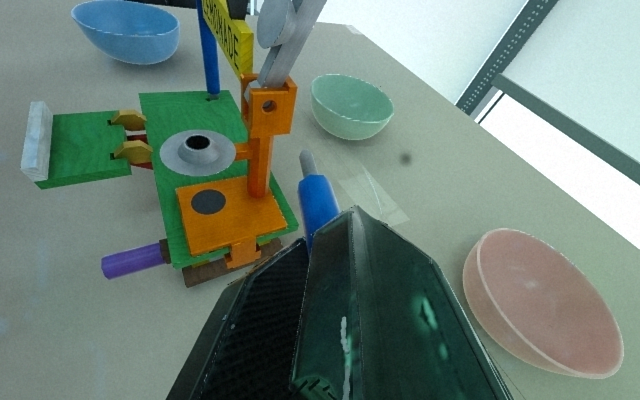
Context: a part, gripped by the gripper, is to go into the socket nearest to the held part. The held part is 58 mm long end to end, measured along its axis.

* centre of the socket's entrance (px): (269, 107)
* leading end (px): (304, 152)
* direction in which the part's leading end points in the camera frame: [-0.18, -0.67, 0.72]
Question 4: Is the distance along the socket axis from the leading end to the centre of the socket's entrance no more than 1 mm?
no
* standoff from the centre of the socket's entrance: 33.7 mm
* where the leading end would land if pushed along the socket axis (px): (276, 107)
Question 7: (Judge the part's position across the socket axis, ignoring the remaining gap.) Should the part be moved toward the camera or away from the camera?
toward the camera
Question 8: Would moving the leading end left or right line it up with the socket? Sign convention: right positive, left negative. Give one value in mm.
-3.2
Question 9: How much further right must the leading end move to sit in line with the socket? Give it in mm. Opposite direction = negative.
-3.2
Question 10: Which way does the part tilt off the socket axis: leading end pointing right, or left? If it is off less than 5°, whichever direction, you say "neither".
right
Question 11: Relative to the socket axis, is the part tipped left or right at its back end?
left
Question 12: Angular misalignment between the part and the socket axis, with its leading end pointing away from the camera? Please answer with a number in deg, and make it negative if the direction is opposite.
19
